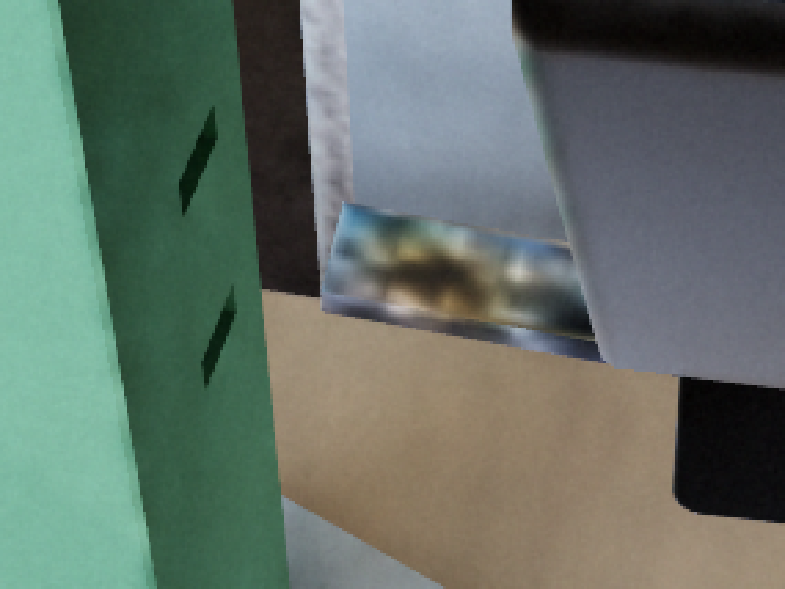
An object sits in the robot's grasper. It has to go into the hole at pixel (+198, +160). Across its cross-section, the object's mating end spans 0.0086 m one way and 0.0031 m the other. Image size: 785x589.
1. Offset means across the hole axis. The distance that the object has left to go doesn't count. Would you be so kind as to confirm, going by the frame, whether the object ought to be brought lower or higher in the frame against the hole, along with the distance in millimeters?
Higher, 5.7 mm
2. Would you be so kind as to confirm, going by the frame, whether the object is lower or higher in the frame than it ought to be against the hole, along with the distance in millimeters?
Lower, 5.7 mm
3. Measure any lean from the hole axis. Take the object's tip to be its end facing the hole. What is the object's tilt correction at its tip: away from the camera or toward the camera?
The tip needs 6° away from the camera.
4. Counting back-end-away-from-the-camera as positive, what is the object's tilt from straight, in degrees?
6 degrees
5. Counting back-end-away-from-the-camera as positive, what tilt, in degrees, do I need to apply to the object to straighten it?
-6 degrees
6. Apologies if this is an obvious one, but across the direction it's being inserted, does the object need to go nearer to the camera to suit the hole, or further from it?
further
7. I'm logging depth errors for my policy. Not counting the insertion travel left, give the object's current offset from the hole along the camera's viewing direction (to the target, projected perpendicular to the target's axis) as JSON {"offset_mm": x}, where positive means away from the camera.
{"offset_mm": -6.3}
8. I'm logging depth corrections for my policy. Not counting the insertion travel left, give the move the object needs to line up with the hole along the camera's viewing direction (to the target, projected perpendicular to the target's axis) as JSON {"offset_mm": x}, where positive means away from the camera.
{"offset_mm": 6.3}
